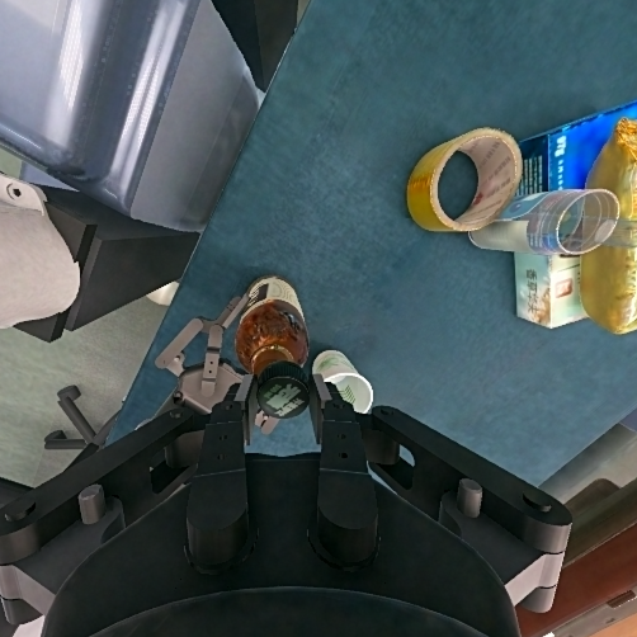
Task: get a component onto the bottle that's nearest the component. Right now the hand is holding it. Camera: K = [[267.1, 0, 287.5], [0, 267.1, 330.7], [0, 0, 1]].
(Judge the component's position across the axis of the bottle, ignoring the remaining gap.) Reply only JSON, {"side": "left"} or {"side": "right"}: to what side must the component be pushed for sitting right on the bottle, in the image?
{"side": "left"}

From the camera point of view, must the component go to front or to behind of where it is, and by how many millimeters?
To behind, 5.0 mm

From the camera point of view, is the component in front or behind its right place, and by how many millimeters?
In front, 5.0 mm

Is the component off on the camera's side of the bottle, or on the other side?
the camera's side
